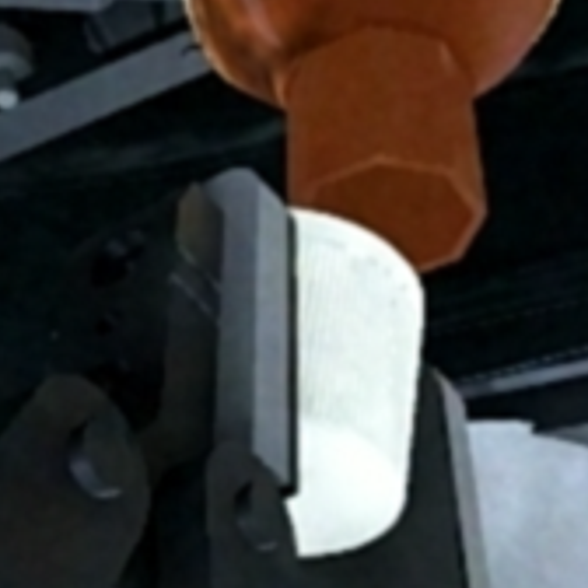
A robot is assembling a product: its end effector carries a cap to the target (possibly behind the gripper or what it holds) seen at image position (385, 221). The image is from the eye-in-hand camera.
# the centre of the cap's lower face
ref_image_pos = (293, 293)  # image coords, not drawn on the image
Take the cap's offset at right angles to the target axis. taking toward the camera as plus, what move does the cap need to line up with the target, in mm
-2 mm
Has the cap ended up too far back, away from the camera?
No
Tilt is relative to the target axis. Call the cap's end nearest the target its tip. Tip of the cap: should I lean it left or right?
Left.
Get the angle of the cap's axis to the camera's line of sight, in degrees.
53 degrees
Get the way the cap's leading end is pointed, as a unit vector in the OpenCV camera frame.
[0.19, -0.74, 0.64]
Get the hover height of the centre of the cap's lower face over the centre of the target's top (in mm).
12 mm
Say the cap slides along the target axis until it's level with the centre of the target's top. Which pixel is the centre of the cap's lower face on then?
(292, 213)
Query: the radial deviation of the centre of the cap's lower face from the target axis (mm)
11 mm
